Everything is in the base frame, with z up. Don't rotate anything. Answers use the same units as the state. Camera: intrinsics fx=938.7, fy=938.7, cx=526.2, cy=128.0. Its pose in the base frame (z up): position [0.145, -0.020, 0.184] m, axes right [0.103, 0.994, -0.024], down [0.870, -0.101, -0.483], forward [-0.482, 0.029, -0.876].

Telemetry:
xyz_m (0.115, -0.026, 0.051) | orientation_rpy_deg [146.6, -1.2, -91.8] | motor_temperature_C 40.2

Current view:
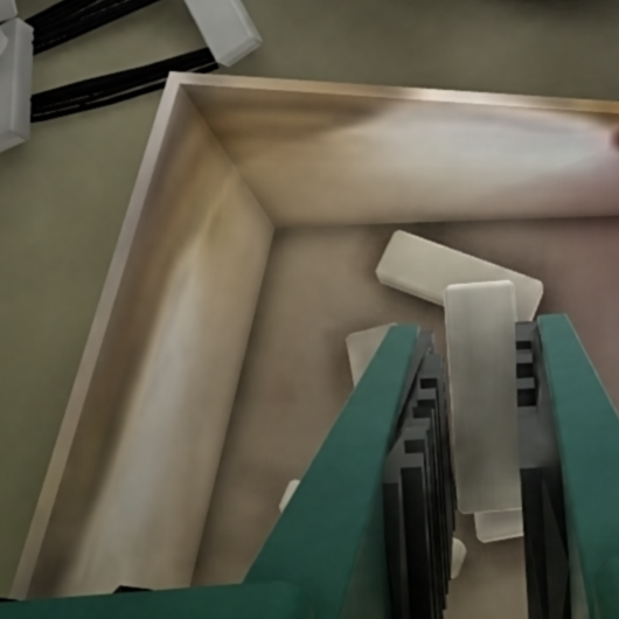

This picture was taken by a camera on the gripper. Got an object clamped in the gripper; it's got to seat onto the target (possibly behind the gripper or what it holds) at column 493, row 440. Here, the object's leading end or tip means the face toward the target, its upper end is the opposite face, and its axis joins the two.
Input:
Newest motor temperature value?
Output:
40.2 C
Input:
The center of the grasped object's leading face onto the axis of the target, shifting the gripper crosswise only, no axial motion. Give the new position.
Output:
(0.116, -0.027, 0.051)
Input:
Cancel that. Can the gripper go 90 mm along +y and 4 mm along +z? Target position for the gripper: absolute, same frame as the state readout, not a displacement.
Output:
(0.115, 0.064, 0.055)
